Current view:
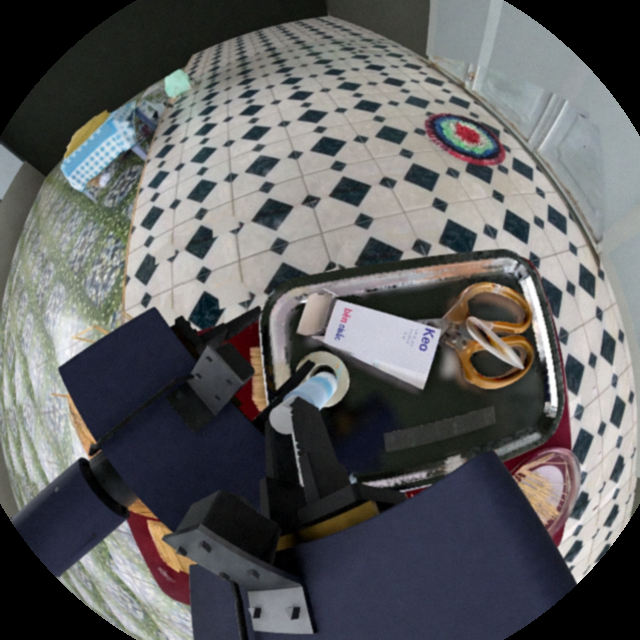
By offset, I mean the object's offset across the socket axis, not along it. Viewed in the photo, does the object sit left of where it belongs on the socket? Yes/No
No
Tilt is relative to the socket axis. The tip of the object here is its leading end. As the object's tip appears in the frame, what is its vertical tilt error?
Tip tilted up
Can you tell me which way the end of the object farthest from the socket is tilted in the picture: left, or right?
Left
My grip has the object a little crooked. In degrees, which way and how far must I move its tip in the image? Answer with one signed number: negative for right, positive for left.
8.4°
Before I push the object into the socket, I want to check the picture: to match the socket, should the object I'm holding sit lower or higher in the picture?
higher
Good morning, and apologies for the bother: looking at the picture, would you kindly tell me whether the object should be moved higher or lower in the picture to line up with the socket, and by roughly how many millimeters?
Higher, by 3.8 mm
